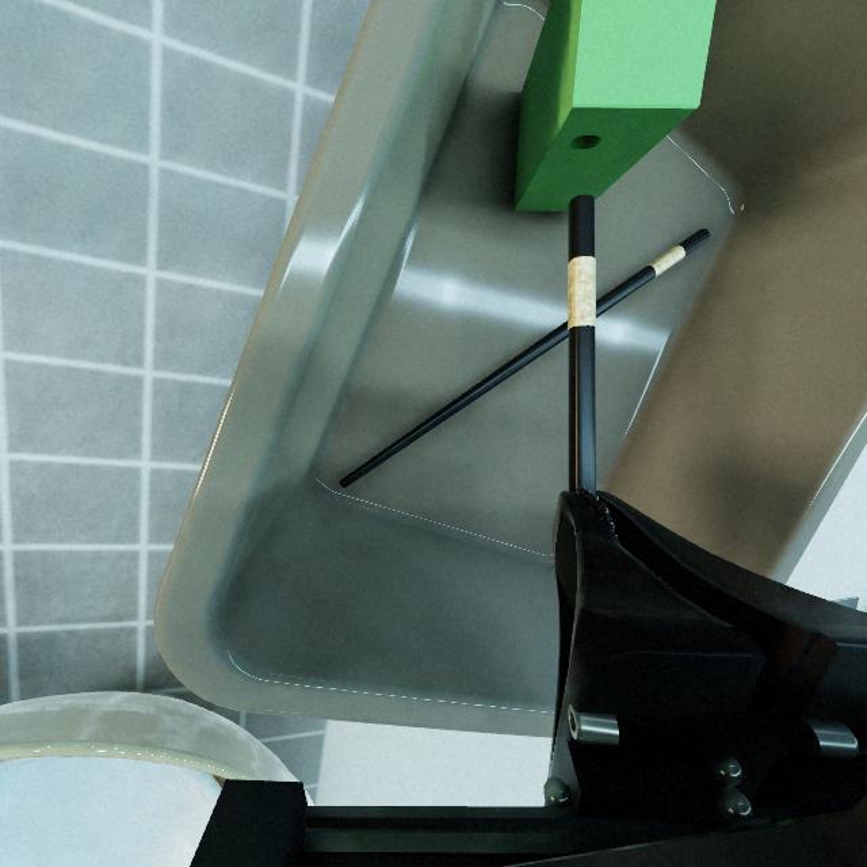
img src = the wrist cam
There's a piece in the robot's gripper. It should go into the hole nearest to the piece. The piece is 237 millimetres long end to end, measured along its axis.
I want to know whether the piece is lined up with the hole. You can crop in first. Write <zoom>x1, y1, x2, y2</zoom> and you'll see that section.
<zoom>470, 40, 750, 320</zoom>
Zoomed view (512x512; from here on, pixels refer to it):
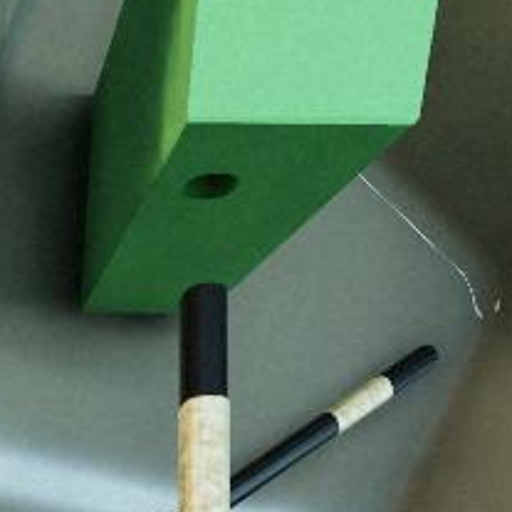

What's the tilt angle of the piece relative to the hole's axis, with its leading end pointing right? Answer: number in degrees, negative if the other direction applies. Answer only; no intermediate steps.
-6

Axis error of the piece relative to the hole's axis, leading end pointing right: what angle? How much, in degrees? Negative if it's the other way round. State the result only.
-6

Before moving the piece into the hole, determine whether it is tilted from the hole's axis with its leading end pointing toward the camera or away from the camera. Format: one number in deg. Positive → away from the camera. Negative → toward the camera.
13

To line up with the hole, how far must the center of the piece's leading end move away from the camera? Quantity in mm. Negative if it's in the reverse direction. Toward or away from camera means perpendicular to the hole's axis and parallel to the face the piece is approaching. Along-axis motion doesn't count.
4.9

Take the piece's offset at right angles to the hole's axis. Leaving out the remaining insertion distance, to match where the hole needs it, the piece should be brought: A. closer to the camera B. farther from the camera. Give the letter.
B
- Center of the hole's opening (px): [209, 187]
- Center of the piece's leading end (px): [203, 292]
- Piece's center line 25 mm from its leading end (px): [203, 442]
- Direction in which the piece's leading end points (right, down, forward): [0.00, -1.00, 0.00]
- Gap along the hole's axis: 17.4 mm
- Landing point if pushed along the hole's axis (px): [215, 171]
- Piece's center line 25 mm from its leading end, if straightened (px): [187, 451]
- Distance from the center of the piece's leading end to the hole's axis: 5.0 mm
